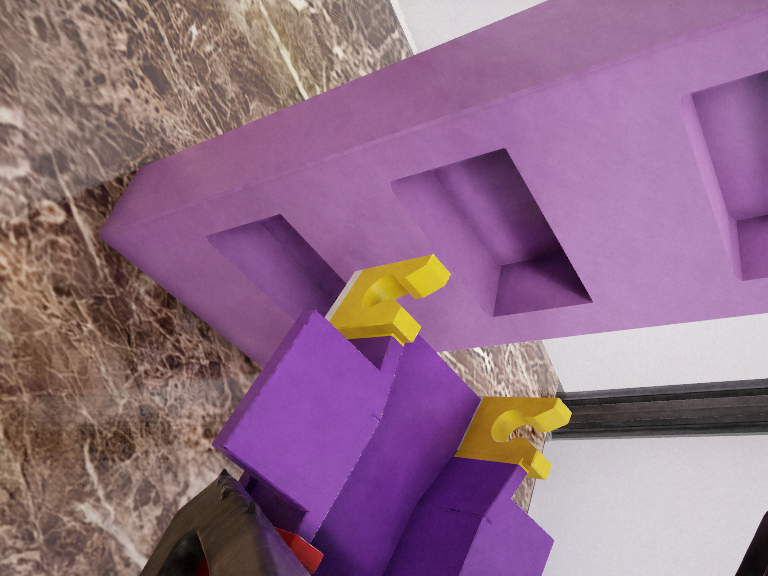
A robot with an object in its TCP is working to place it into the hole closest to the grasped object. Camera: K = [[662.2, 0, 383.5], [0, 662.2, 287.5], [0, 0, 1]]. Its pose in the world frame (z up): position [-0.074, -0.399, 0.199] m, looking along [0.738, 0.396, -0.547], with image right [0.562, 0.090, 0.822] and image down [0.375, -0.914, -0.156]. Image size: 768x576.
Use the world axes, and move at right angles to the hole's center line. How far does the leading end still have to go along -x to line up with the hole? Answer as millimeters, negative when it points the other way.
-2.2
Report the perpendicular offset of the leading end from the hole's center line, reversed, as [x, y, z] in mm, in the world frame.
[2.2, -0.6, 3.0]
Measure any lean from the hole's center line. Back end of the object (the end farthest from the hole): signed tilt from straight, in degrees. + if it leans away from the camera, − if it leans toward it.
2°
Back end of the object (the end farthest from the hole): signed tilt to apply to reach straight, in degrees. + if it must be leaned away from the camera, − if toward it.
-2°
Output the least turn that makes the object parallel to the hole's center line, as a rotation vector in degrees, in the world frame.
[-13, 3, 6]
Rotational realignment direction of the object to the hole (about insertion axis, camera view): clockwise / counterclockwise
clockwise
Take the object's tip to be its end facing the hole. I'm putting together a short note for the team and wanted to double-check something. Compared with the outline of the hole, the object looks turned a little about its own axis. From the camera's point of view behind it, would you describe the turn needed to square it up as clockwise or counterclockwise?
Clockwise
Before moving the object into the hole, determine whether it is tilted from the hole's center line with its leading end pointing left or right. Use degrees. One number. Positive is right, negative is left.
15
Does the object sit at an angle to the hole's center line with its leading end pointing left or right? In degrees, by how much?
Right, 15 degrees
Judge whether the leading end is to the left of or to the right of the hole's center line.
Left
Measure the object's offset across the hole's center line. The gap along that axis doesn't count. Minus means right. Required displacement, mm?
-3.8 mm
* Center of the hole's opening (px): [495, 246]
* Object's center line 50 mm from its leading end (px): [367, 529]
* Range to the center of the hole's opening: 18.4 cm
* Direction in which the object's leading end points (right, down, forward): [0.46, -0.74, 0.48]
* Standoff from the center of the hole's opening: 32.4 mm
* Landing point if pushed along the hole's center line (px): [481, 242]
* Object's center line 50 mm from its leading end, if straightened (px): [424, 548]
